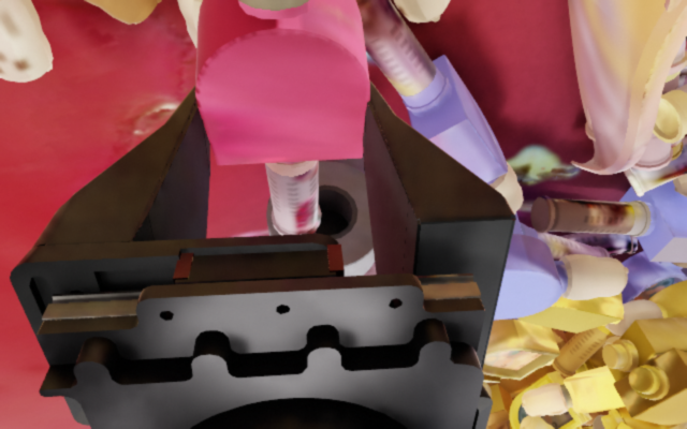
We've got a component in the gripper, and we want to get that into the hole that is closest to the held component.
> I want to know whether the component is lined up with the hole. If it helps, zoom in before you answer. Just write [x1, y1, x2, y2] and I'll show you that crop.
[190, 60, 390, 260]
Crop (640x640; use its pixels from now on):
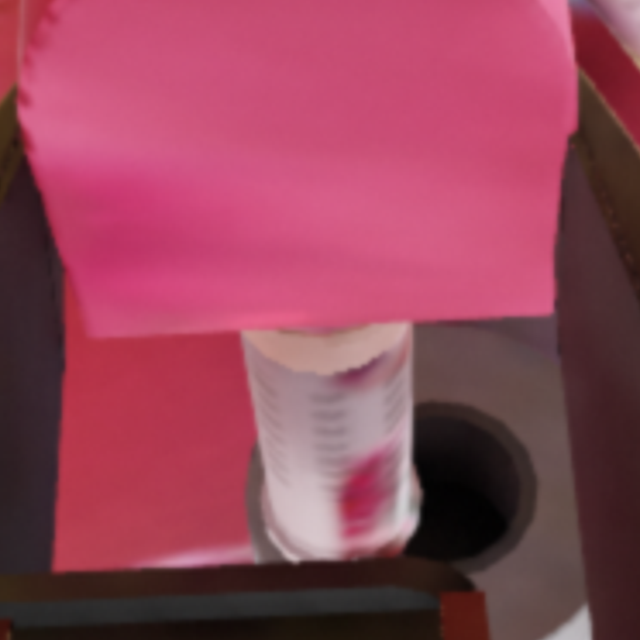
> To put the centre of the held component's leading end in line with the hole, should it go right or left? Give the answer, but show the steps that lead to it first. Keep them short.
Leading end at (342, 505), hole at (439, 488)
Gap along the axis ≈ 1.2 mm
Pushed straight in, it lands at (342, 509)
Its miss has a component of 97.2 px left
Scale that way ≈ 6.77 px/mm
Offset = 97.2 / 6.77 = 14.4 mm
Final answer: Right
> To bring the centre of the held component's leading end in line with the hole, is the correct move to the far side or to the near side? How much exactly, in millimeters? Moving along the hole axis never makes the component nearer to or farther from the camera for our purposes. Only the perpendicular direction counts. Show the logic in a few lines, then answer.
Leading end at (342, 505), hole at (439, 488)
Gap along the axis ≈ 1.2 mm
Pushed straight in, it lands at (342, 509)
Its miss has a component of 19.8 px to the near side
Scale that way ≈ 6.11 px/mm
Offset = 19.8 / 6.11 = 3.2 mm
Final answer: 3.2 mm to the far side
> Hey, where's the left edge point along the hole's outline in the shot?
(356, 489)
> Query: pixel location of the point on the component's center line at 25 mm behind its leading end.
(334, 427)
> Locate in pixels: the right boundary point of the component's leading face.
(421, 504)
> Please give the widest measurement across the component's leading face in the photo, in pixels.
159
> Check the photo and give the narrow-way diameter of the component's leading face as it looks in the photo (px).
142
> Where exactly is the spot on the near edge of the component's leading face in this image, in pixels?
(342, 579)
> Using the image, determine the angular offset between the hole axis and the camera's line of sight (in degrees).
26
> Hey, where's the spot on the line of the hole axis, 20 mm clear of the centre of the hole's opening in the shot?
(441, 425)
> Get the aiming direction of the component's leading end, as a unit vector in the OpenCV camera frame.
[-0.04, 0.43, 0.90]
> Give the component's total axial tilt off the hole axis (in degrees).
1
